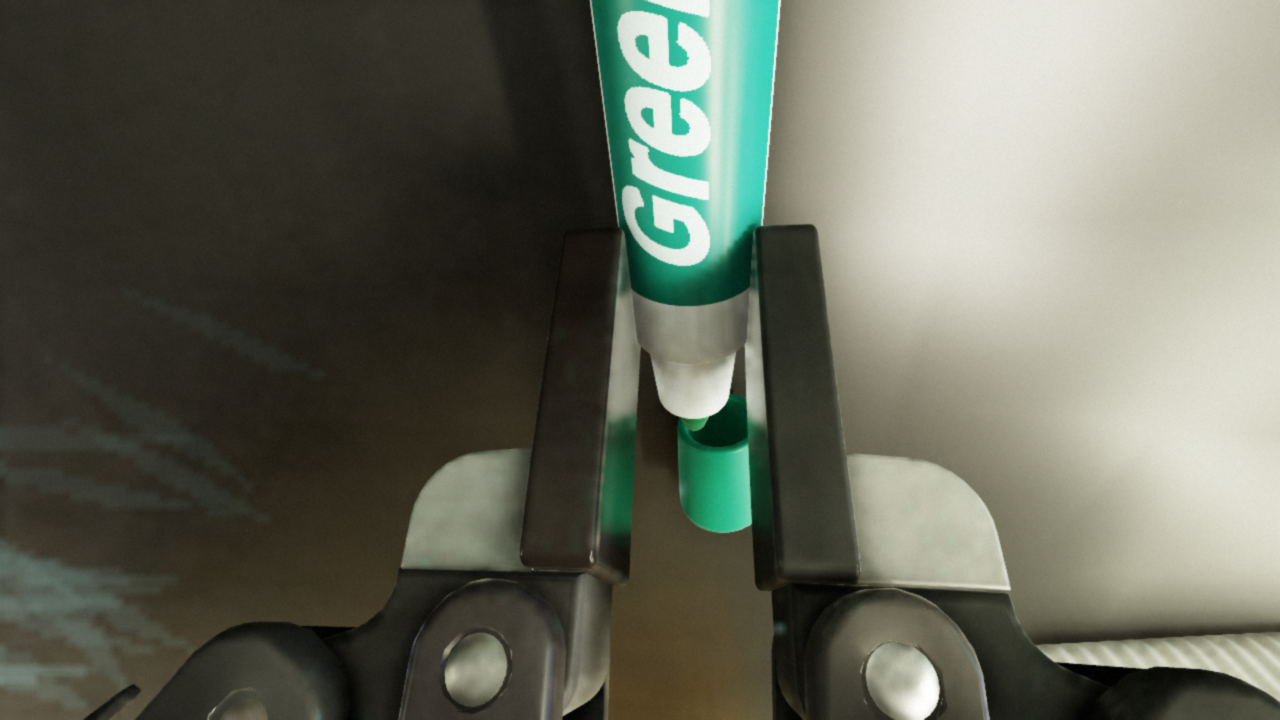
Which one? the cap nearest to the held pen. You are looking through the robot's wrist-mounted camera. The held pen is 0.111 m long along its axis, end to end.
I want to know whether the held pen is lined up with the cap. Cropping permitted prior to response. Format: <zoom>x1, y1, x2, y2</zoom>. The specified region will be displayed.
<zoom>520, 160, 1000, 640</zoom>
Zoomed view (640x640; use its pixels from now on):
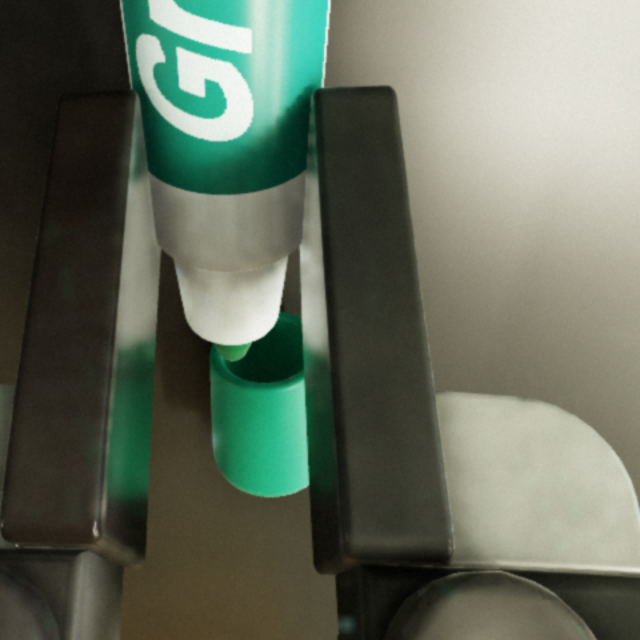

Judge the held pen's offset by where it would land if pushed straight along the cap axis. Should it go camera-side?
No.

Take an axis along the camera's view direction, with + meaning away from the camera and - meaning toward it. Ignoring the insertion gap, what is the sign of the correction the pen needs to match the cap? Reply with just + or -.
+

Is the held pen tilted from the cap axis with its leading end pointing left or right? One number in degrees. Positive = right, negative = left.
-5

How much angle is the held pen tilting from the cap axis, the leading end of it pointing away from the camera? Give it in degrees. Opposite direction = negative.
4

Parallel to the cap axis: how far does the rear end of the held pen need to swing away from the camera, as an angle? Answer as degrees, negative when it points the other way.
4
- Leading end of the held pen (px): (232, 352)
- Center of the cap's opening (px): (266, 348)
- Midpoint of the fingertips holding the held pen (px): (226, 150)
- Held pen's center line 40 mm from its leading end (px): (225, 51)
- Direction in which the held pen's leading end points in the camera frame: [0.08, 0.75, 0.66]

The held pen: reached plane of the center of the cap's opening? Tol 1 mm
No
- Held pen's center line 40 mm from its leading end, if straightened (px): (182, 45)
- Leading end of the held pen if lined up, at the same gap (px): (261, 304)
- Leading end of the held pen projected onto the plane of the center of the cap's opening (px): (239, 397)
